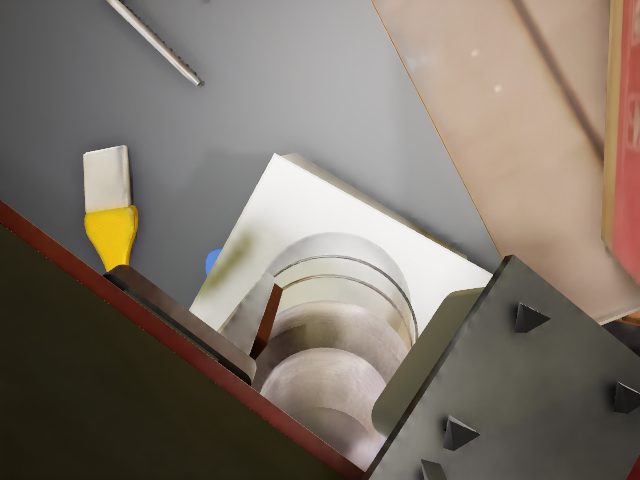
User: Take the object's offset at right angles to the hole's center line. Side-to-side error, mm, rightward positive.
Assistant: -2.6 mm
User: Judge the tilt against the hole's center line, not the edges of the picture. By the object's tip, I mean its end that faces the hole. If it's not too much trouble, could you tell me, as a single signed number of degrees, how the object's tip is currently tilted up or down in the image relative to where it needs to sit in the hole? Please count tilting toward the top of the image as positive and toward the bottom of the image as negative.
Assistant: +8°
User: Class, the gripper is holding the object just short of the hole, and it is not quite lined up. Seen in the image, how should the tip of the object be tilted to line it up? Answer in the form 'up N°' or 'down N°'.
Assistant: down 8°
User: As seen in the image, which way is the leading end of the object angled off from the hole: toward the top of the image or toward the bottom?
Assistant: top
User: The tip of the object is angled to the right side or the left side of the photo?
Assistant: It is angled to the right side.
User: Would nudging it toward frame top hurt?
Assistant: No
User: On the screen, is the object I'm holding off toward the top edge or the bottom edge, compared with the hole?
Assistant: bottom
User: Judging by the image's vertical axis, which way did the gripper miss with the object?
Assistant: Down
